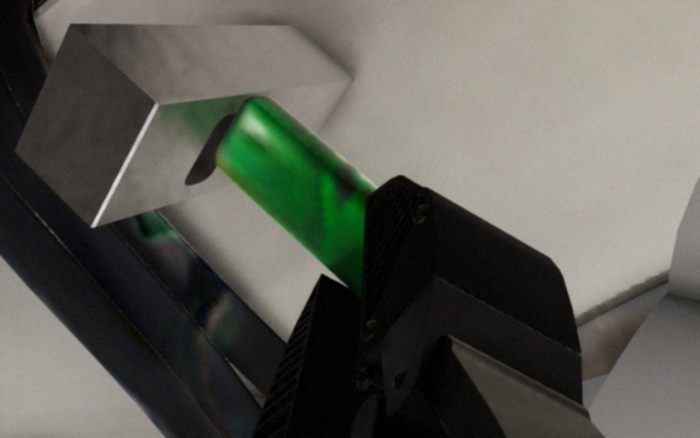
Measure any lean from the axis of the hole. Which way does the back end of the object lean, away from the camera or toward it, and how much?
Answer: Toward the camera, 2 degrees.
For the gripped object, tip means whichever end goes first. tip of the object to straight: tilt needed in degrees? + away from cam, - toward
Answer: -2°
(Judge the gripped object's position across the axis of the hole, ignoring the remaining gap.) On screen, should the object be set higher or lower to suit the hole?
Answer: lower
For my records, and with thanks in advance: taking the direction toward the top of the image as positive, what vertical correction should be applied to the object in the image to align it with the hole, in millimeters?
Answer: -8.4 mm
